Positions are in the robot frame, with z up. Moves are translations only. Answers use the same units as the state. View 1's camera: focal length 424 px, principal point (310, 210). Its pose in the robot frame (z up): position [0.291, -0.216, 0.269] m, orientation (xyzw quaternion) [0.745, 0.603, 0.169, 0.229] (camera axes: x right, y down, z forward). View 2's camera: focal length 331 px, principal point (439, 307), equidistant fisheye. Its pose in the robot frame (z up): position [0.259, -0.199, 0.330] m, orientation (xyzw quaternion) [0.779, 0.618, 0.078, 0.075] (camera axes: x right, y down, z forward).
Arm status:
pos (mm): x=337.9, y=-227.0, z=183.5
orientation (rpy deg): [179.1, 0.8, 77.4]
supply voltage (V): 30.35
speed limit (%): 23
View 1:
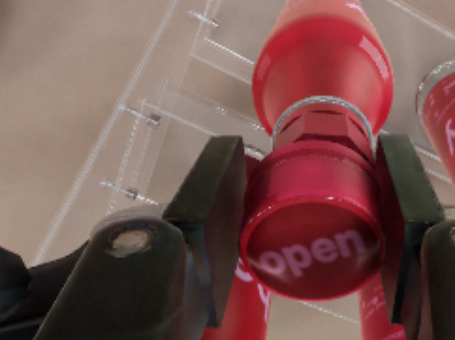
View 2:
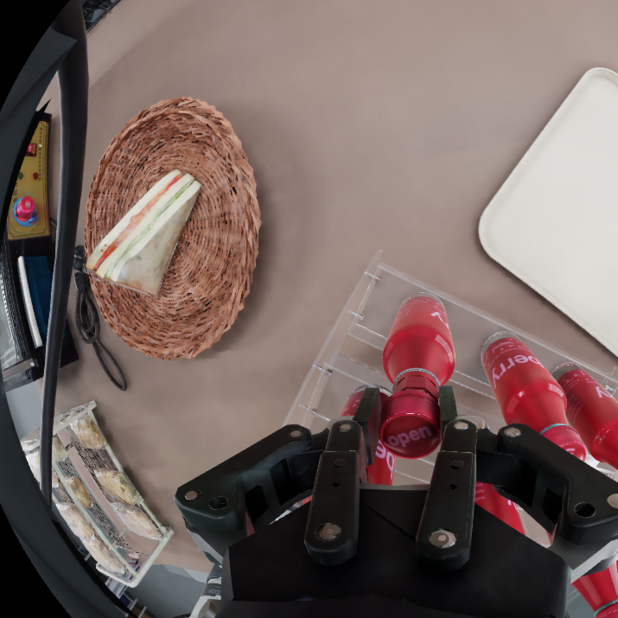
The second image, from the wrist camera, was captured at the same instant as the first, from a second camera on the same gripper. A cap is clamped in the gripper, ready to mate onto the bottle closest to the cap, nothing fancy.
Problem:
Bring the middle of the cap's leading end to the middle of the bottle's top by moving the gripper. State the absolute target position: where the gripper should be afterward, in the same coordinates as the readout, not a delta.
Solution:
x=335.7, y=-224.6, z=180.2
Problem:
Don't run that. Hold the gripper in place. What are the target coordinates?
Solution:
x=337.9, y=-227.0, z=183.5
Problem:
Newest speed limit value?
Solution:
23%
